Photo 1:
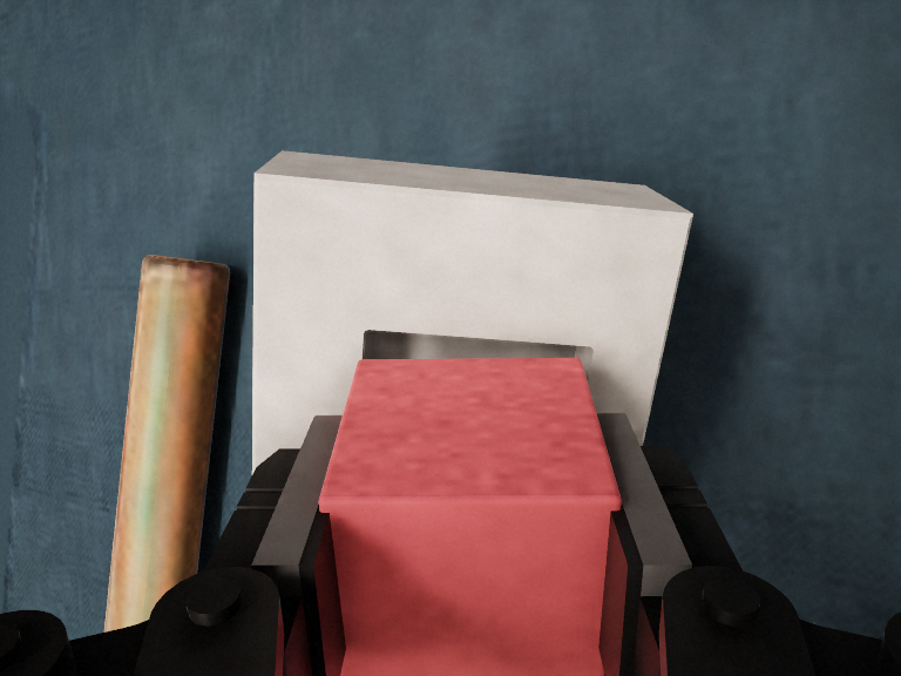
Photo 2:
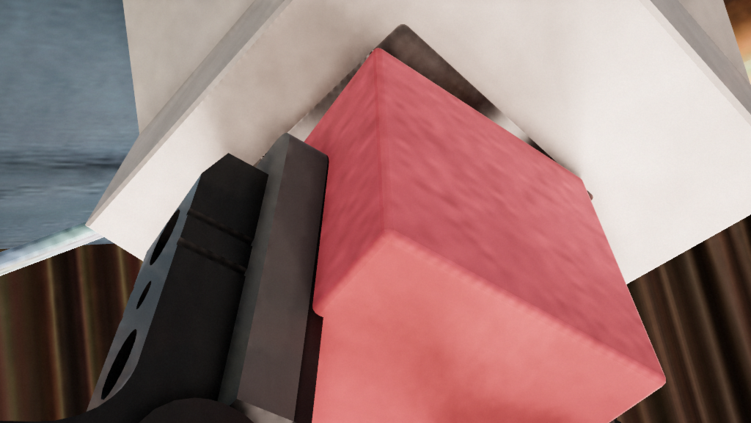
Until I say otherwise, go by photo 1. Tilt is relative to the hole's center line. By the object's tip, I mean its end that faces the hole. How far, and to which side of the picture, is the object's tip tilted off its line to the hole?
5° to the right
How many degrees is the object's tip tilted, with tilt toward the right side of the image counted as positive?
5°
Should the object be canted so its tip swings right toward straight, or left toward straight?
Left
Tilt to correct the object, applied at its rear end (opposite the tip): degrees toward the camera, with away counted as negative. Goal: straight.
5°
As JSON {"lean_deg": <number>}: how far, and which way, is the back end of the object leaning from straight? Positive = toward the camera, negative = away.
{"lean_deg": -5}
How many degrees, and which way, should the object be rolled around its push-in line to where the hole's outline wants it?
7° clockwise.
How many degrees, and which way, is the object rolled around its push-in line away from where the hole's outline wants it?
7° counterclockwise.
